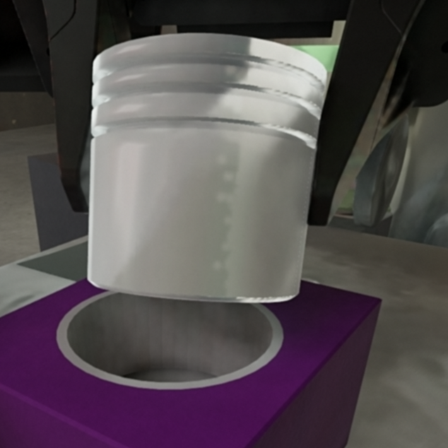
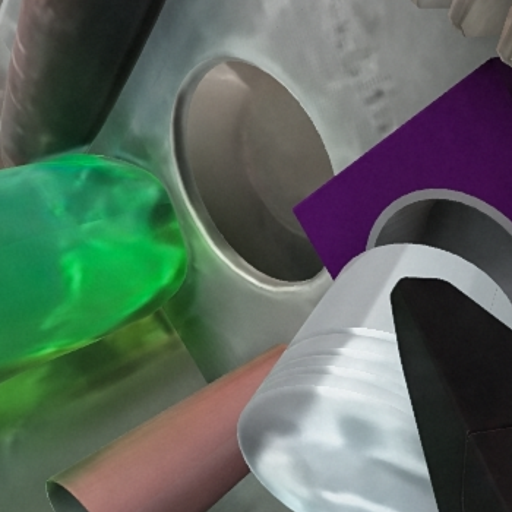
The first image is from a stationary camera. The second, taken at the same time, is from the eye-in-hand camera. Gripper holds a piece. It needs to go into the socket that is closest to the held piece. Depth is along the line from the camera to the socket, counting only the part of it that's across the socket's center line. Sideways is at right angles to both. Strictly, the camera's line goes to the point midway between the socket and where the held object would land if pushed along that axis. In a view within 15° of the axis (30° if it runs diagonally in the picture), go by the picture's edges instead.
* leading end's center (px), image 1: (191, 288)
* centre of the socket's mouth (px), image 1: (169, 326)
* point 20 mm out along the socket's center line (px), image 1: (169, 239)
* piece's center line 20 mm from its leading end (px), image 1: (199, 191)
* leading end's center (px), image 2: (423, 324)
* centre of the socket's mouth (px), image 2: (449, 293)
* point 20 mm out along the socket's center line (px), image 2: (402, 331)
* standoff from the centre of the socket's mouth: 0.009 m
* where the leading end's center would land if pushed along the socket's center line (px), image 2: (443, 307)
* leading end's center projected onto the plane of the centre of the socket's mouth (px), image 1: (190, 326)
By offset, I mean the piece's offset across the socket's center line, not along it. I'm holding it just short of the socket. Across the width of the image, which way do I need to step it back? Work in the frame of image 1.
To the left.
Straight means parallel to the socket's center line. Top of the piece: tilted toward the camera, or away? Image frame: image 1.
Away
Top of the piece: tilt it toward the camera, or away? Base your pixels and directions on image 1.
Toward
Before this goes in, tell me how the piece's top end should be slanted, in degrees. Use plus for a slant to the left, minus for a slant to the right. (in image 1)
+3°
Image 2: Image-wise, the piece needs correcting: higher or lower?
Higher
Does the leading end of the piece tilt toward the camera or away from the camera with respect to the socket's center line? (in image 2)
away
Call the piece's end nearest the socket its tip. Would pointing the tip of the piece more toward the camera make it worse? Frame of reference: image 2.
No
